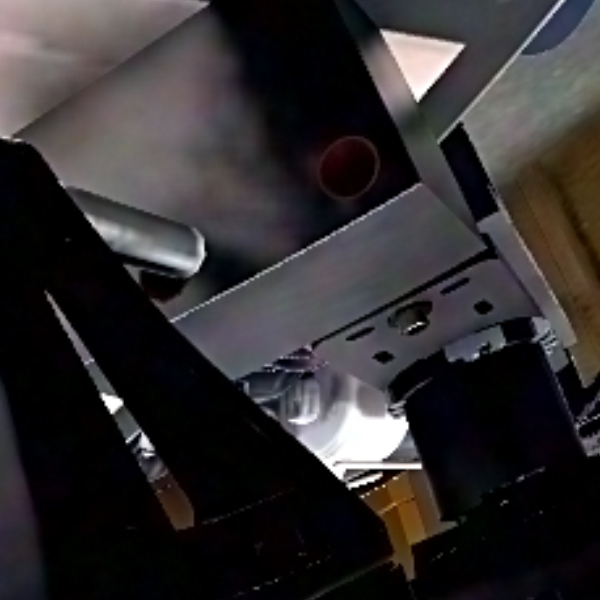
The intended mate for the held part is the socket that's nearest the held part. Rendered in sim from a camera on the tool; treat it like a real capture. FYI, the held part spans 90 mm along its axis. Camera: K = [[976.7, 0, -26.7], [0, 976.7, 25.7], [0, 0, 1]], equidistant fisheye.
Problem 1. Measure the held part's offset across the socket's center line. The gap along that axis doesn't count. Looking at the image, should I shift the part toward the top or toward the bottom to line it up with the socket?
Shift it toward the bottom of the image.

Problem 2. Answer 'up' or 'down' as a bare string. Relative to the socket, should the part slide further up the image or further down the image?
down

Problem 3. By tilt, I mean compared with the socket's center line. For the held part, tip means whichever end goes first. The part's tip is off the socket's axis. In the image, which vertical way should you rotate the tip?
Down

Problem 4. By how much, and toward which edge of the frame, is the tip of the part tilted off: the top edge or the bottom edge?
7° toward the top edge

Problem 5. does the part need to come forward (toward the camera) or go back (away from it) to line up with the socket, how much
back, 6 mm

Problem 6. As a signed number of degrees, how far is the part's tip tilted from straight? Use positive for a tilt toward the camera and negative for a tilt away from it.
+4°

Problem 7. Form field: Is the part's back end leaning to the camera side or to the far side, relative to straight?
The back end leans 4° to the far side.
